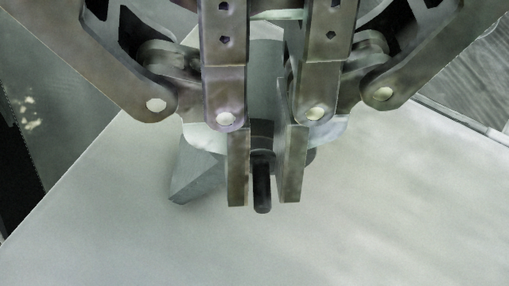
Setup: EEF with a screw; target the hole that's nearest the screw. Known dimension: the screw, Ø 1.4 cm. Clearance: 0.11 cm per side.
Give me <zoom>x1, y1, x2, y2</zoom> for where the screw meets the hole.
<zoom>190, 80, 340, 230</zoom>
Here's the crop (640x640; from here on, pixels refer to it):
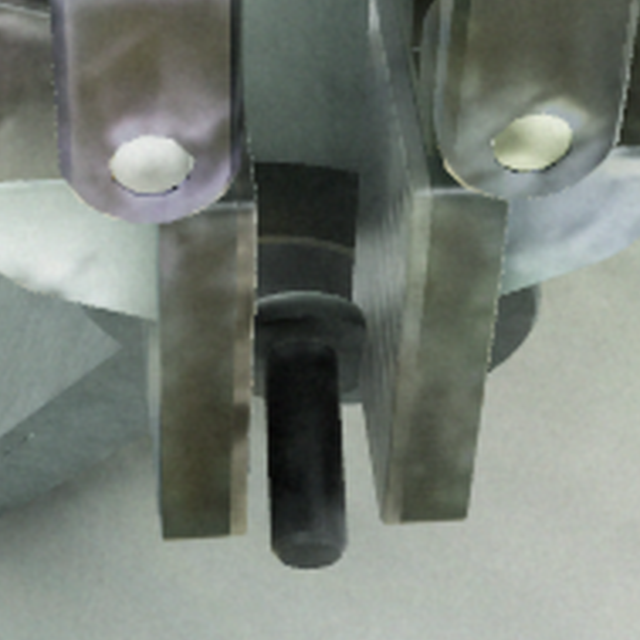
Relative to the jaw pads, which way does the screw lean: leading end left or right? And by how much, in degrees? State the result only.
3 degrees right
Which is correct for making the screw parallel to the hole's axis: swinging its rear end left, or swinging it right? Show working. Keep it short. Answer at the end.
Leading end at (298, 312)
20 mm back along its center line: (310, 537)
If it were straight, that would be at (270, 536)
The difference has a component of 40.0 px right
At about 12.99 px/mm, that's 40.0 / 12.99 = 3.1 mm
Its rear end leans asin(3.1 / 20) = 9° that way, so its leading end points left
So: left
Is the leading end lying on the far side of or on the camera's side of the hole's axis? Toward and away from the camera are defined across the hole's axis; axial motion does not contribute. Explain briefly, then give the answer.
Leading end at (298, 312), hole at (298, 292)
Gap along the axis ≈ 8.1 mm
Pushed straight in, it lands at (309, 227)
Its miss has a component of 65.6 px towards the camera
Scale that way ≈ 6.06 px/mm
Offset = 65.6 / 6.06 = 10.8 mm
So: camera's side
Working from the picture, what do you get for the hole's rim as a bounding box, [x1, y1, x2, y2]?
[205, 242, 391, 338]
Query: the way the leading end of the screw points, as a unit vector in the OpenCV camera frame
[-0.04, -0.86, 0.51]
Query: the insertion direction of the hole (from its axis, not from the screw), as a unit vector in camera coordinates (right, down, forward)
[0.11, -0.85, 0.51]
